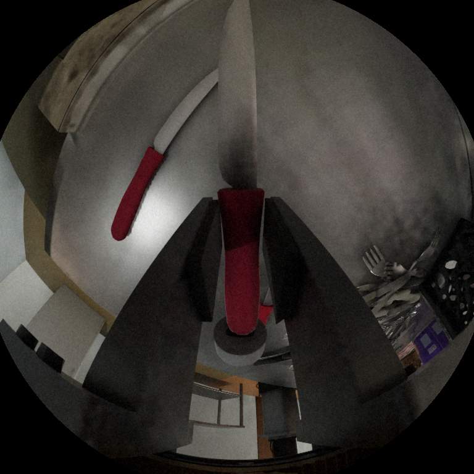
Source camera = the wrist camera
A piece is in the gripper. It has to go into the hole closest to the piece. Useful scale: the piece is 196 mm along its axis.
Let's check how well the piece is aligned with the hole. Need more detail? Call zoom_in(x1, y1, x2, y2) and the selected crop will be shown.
zoom_in(180, 240, 310, 370)
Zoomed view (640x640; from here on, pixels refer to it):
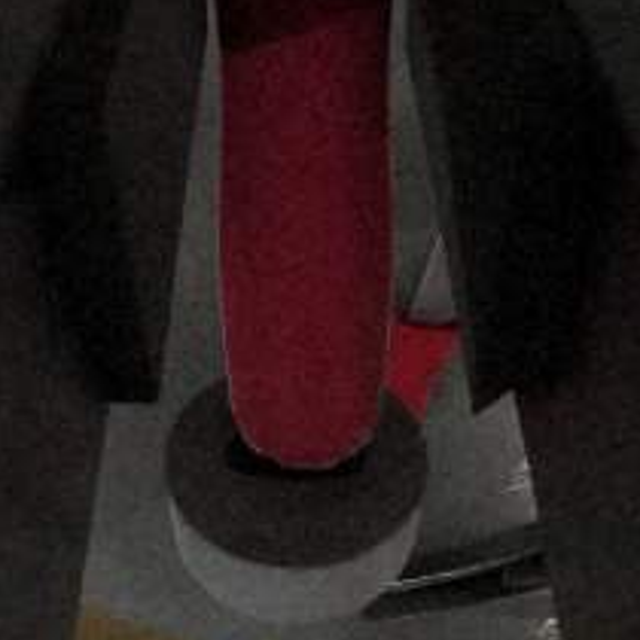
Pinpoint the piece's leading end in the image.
(306, 454)
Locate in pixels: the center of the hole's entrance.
(296, 455)
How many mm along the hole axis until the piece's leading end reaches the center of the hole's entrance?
4.3 mm
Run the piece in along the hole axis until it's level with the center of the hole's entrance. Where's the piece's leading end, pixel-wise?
(306, 469)
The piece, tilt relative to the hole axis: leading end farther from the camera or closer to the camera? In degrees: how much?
4 deg farther
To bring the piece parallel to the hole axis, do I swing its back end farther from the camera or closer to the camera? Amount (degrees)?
4 deg farther
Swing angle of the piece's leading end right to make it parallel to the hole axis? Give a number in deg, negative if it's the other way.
0
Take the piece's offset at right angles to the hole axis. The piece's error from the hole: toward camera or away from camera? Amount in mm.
Toward camera, 2.7 mm.
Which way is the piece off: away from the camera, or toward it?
toward
